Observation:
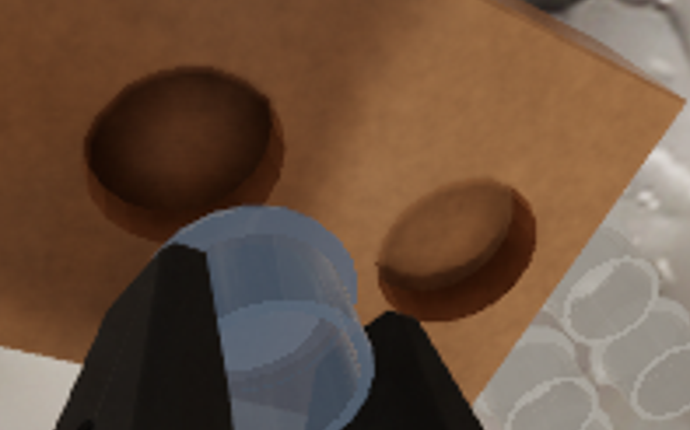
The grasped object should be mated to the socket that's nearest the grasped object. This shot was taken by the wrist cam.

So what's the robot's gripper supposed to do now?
Move the grasped object 1.9 mm left and 3.2 mm towards the camera. Then push it straight in.
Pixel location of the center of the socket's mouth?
x=186, y=159
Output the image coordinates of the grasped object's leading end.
x=245, y=296
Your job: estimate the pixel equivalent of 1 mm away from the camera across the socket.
7.0
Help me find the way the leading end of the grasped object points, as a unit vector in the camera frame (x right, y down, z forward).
[-0.25, -0.44, 0.87]
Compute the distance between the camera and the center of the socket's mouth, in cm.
11.1 cm
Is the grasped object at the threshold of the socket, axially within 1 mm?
No
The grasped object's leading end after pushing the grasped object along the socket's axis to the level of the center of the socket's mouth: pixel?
x=207, y=175
